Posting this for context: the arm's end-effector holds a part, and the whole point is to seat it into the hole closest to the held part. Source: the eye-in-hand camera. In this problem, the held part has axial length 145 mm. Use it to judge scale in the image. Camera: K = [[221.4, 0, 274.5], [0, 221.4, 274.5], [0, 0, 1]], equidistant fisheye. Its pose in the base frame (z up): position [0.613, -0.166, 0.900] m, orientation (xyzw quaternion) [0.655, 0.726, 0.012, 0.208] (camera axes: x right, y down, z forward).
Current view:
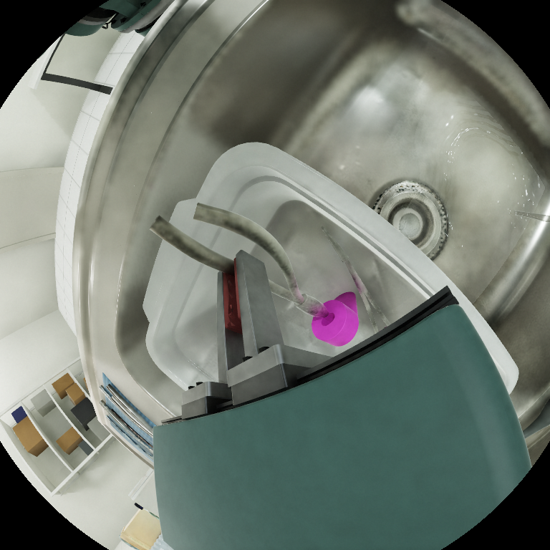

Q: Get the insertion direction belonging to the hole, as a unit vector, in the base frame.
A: [0.55, 0.65, -0.52]

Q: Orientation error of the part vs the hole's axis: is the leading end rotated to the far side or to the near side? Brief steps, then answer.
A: Leading end at (325, 314)
50 mm back along its center line: (286, 292)
If it were straight, that would be at (282, 288)
The difference has a component of 4.4 px to the near side
At about 0.8 px/mm, that's 4.4 / 0.8 = 5.5 mm
Its rear end leans asin(5.5 / 50) = 6° that way, so its leading end points to the far side
Answer: Far side

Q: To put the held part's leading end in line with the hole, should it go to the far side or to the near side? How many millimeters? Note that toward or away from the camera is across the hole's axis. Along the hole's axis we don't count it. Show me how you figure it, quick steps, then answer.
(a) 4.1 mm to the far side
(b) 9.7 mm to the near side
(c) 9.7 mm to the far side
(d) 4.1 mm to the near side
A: Leading end at (325, 314), hole at (328, 319)
Gap along the axis ≈ 1.1 mm
Pushed straight in, it lands at (326, 315)
Its miss has a component of 3.5 px to the far side
Scale that way ≈ 0.86 px/mm
Offset = 3.5 / 0.86 = 4.1 mm
Answer: d

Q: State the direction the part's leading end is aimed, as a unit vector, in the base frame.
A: [0.55, 0.57, -0.61]
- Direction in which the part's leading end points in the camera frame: [0.69, 0.42, 0.58]
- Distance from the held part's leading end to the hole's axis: 4.8 mm
